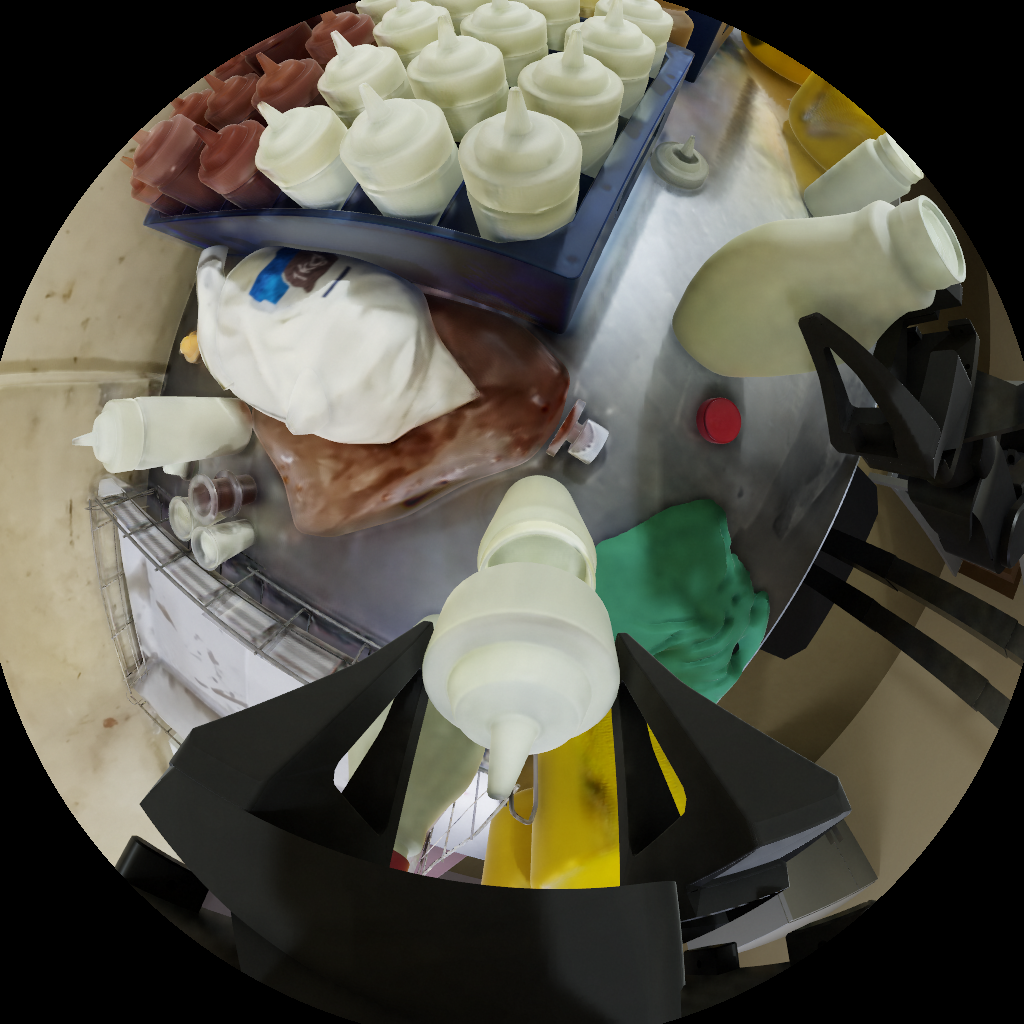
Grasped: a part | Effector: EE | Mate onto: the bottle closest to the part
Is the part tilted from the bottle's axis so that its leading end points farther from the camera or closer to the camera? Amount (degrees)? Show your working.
Leading end at (524, 637)
50 mm back along its center line: (510, 777)
If it were straight, that would be at (513, 762)
The difference has a component of 15.9 px farther from the camera
At about 2.72 px/mm, that's 15.9 / 2.72 = 5.8 mm
Its rear end leans asin(5.8 / 50) = 7° that way, so its leading end points closer to the camera
=> 7° closer
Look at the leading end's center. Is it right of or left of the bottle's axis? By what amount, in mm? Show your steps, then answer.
Leading end at (524, 637), bottle at (536, 587)
Gap along the axis ≈ 39.8 mm
Pushed straight on, it lands at (528, 586)
Its miss has a component of 8.2 px left
Scale that way ≈ 2.43 px/mm
Offset = 8.2 / 2.43 = 3.4 mm
=> 3.4 mm left
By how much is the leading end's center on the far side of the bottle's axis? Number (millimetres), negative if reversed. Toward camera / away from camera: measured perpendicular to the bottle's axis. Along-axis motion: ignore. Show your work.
Leading end at (524, 637), bottle at (536, 587)
Gap along the axis ≈ 39.8 mm
Pushed straight on, it lands at (528, 586)
Its miss has a component of 0.8 px closer to the camera
Scale that way ≈ 2.2 px/mm
Offset = 0.8 / 2.2 = 0.4 mm
=> -0.4
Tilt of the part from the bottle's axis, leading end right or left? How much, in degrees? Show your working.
Leading end at (524, 637)
50 mm back along its center line: (510, 777)
If it were straight, that would be at (513, 762)
The difference has a component of 2.8 px left
At about 4.87 px/mm, that's 2.8 / 4.87 = 0.6 mm
Its rear end leans asin(0.6 / 50) = 1° that way, so its leading end points right
=> 1° right
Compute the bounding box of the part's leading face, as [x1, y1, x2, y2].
[440, 561, 610, 695]
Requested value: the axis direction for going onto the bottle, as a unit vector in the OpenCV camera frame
[0.07, -0.21, 0.97]
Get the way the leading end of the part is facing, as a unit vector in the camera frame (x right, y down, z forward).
[0.08, -0.33, 0.94]
